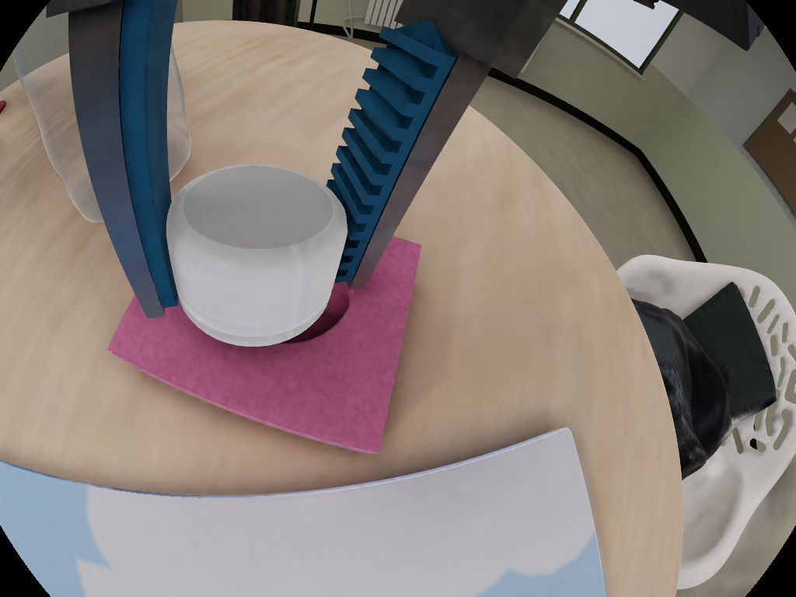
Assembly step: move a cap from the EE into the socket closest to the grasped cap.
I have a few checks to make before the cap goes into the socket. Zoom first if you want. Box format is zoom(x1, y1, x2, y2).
zoom(120, 100, 500, 480)
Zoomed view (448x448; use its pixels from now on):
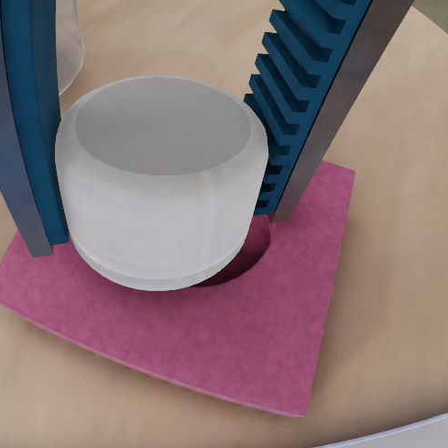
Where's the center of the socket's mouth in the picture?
[198, 212]
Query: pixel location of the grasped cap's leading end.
[158, 220]
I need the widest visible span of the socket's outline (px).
153 px
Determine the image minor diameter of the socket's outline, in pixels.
135 px
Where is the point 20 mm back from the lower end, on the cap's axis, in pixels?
[162, 127]
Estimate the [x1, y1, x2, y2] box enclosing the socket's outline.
[122, 151, 275, 286]
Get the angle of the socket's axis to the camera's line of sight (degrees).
31 degrees
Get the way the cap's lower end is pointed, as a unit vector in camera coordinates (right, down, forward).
[-0.33, 0.65, 0.68]
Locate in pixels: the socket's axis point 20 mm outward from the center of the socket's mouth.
[195, 154]
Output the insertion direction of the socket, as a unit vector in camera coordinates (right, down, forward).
[-0.25, 0.46, 0.85]
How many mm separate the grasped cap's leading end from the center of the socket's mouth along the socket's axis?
12.5 mm
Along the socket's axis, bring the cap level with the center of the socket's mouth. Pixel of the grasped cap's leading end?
[167, 250]
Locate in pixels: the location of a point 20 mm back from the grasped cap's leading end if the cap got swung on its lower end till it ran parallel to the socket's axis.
[141, 148]
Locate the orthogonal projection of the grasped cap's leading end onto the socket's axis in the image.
[196, 179]
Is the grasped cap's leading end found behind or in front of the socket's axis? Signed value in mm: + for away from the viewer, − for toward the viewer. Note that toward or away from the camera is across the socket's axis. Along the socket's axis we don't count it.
-7.7
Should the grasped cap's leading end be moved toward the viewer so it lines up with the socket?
no
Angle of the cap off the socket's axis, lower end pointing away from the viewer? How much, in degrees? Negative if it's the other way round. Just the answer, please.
-12
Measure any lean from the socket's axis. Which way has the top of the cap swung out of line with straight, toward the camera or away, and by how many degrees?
Away from the camera, 12°
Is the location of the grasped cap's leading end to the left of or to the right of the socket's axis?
left
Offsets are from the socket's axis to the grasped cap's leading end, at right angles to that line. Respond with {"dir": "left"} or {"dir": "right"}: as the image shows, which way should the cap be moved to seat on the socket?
{"dir": "right"}
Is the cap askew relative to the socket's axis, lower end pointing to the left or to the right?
left
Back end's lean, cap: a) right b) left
a
